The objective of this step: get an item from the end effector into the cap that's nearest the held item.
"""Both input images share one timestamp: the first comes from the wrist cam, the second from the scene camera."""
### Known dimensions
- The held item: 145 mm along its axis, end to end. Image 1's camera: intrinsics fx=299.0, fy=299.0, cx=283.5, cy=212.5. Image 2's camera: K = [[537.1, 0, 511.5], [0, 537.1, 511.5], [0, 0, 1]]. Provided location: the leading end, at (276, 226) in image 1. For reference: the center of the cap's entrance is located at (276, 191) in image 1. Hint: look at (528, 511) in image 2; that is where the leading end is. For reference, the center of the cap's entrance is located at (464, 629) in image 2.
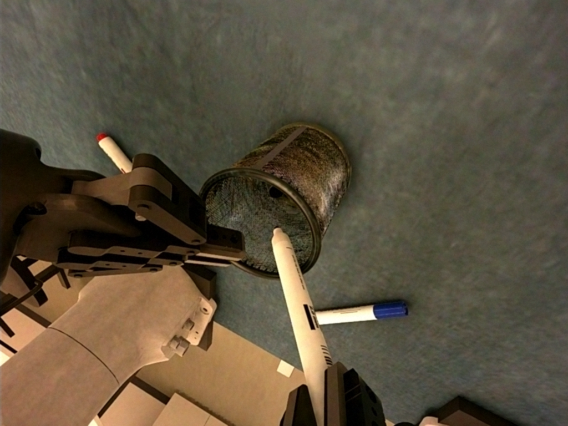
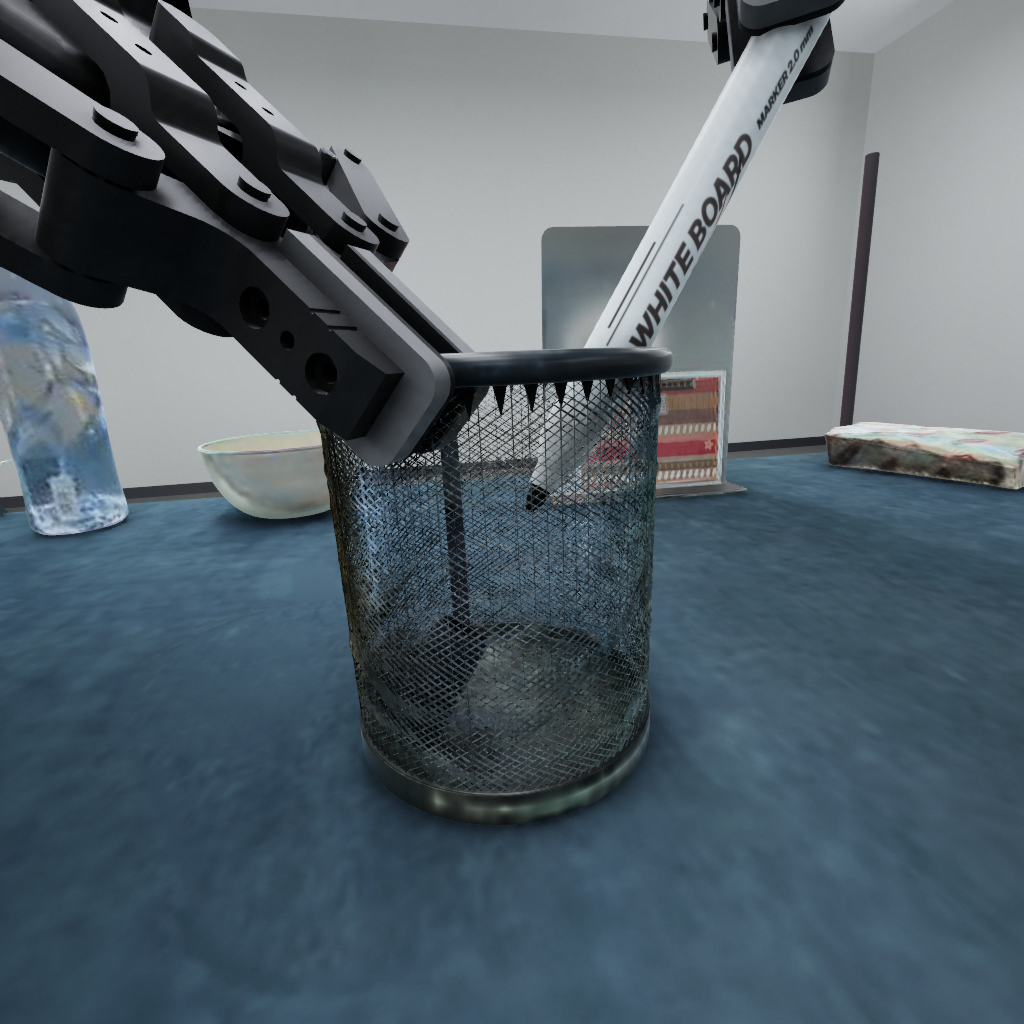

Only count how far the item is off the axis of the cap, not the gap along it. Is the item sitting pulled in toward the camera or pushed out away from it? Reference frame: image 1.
Pushed out away from the camera, 9.5 mm.
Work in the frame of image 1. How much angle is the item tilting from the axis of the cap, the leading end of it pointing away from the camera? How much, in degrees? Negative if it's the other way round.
1
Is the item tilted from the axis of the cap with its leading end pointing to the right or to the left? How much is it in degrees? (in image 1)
Left, 1 degree
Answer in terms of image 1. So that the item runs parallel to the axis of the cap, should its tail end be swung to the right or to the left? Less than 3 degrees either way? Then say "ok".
ok
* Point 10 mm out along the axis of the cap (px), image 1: (278, 197)
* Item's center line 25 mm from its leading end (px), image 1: (282, 247)
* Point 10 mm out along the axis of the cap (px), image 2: (483, 594)
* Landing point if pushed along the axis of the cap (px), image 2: (458, 640)
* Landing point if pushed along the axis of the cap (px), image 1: (270, 203)
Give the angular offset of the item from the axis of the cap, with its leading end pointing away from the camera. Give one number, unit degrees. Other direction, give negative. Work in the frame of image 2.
-2
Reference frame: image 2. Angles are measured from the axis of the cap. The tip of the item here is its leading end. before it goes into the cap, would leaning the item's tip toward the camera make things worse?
yes
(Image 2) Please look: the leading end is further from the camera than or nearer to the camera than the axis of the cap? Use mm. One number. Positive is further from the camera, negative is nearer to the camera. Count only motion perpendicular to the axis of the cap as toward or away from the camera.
-12.6
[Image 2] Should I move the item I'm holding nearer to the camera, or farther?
I should move it farther.
